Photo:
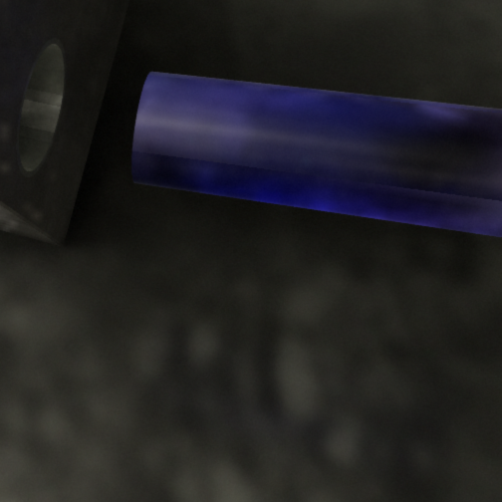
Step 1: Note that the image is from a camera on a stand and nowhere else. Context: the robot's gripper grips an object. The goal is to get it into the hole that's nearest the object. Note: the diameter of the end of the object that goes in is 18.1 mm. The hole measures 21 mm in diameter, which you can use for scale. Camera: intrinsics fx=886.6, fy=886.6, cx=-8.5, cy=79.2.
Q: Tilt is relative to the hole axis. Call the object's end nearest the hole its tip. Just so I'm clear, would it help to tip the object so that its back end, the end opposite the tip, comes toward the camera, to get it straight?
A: Yes

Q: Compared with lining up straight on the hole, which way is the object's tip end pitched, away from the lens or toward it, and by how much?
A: Toward the lens, 2°

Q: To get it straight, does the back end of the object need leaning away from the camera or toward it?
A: Toward the camera

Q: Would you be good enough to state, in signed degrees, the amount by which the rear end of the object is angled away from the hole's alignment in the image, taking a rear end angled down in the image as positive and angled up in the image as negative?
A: -6°

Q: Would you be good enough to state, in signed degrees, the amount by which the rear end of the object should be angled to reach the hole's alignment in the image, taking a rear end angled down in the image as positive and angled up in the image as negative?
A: +6°

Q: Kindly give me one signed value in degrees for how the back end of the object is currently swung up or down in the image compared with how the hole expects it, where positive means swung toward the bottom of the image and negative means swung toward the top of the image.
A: -6°
